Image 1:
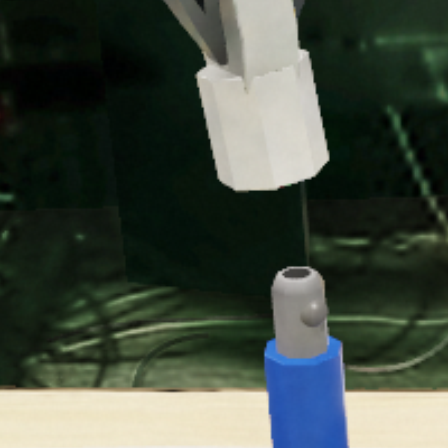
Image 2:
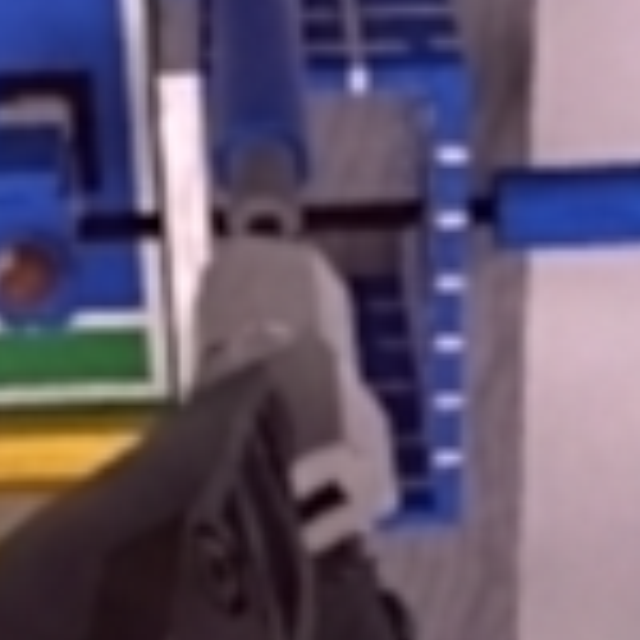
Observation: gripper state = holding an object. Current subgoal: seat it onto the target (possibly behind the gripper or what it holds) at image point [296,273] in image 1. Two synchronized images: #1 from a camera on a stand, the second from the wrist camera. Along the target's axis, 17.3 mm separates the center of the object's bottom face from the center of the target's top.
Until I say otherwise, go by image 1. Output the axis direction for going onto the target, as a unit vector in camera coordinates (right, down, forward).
[0.12, 0.94, 0.32]
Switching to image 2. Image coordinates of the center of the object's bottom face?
(267, 304)
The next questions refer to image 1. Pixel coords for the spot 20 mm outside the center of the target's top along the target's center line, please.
(286, 154)
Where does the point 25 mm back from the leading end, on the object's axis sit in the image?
(242, 18)
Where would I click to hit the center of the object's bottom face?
(274, 171)
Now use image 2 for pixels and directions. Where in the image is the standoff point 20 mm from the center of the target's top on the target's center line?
(269, 336)
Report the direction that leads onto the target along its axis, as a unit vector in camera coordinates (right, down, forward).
[0.00, -0.46, 0.89]
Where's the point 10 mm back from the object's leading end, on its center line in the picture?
(269, 354)
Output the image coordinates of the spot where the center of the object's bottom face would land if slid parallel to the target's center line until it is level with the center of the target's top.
(263, 212)
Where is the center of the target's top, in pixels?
(264, 228)
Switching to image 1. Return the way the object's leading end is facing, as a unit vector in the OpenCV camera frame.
[0.23, 0.93, 0.28]
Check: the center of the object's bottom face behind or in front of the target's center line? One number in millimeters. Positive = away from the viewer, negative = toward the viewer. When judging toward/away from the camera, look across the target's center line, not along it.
+0.3
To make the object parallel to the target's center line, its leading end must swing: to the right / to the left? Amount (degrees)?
left, 6 degrees
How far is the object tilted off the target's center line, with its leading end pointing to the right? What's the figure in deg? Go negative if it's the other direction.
+6
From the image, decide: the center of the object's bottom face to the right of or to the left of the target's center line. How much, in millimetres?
left, 2.2 mm
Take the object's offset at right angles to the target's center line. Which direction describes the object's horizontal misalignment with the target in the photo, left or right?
Left
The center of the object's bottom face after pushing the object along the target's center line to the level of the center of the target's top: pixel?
(282, 273)
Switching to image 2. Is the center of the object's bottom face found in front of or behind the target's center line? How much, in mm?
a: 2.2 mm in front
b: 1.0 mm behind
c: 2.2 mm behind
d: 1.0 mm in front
a
